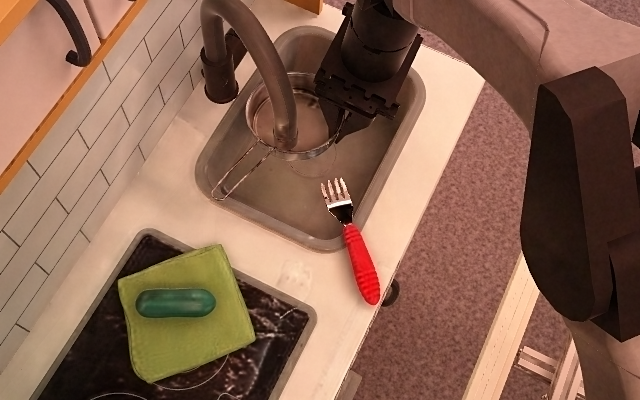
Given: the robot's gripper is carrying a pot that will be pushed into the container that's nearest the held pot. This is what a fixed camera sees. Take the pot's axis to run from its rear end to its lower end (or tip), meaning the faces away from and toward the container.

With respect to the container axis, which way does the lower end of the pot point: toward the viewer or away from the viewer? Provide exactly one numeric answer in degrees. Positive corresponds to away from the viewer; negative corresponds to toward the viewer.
-4
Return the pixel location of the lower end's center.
[295, 124]
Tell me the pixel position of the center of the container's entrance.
[314, 128]
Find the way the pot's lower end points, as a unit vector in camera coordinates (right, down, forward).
[-0.04, 0.47, 0.88]
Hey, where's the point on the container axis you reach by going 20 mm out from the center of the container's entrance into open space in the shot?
[315, 118]
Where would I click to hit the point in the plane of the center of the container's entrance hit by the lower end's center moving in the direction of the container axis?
[295, 127]
